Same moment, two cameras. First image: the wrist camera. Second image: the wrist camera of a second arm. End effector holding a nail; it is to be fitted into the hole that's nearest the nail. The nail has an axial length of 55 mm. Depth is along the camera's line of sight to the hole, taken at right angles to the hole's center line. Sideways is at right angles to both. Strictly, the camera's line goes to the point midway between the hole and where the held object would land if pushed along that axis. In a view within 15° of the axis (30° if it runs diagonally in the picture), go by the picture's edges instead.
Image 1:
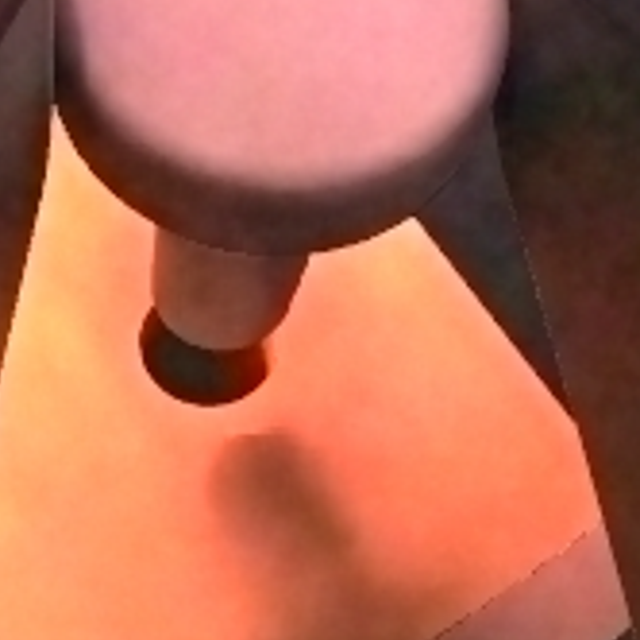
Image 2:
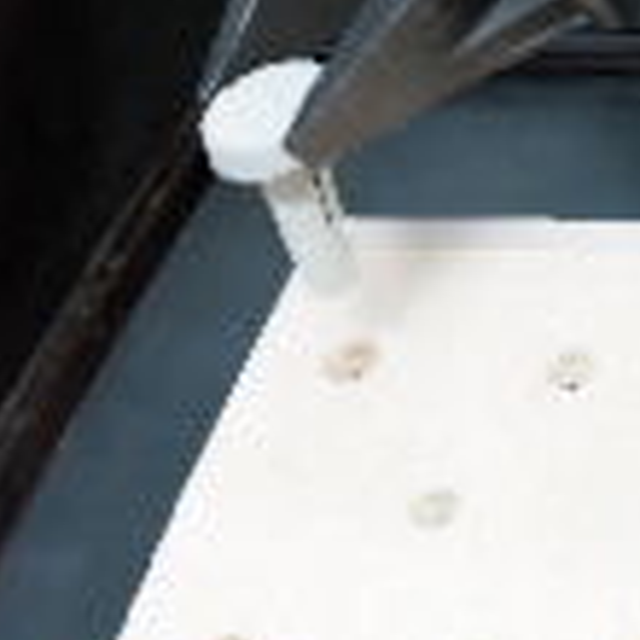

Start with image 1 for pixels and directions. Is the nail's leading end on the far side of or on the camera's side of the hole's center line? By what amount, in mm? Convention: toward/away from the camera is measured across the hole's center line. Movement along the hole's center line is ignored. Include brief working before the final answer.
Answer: Image 1: leading end at (221, 287), hole at (208, 342)
Image 2: leading end at (333, 279), hole at (349, 359)
Let g be the gap along the axis, d the offset away from image 1's camera, and s the offset to the right in image 1
s ≈ 0.1 mm
In image 1 it looks 5.8 mm out along the axis: 0.34 g + 0.94 d = 5.8
In image 2 it looks 20.1 mm out along the axis: 0.76 g - 0.16 d + 0.63 s = 20.1
Solving: g = 25.7 mm, d = -3.1 mm
Answer: camera's side, 3.1 mm
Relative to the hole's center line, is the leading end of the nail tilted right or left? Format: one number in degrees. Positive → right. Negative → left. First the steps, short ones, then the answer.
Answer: Leading end at (221, 287)
50 mm back along its center line: (278, 21)
If it were straight, that would be at (273, 32)
The difference has a component of 3.7 px right
At about 13.92 px/mm, that's 3.7 / 13.92 = 0.3 mm
Its tail end leans asin(0.3 / 50) = 0° that way
Answer: 0
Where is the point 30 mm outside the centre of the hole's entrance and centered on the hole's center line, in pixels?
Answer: (229, 243)
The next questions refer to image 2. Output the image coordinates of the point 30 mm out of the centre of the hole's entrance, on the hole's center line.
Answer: (318, 273)
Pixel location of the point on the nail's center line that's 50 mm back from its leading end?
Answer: (274, 119)
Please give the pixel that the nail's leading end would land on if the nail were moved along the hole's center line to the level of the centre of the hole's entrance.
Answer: (359, 353)
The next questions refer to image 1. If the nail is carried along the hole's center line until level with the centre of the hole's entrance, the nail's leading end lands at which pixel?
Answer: (204, 366)
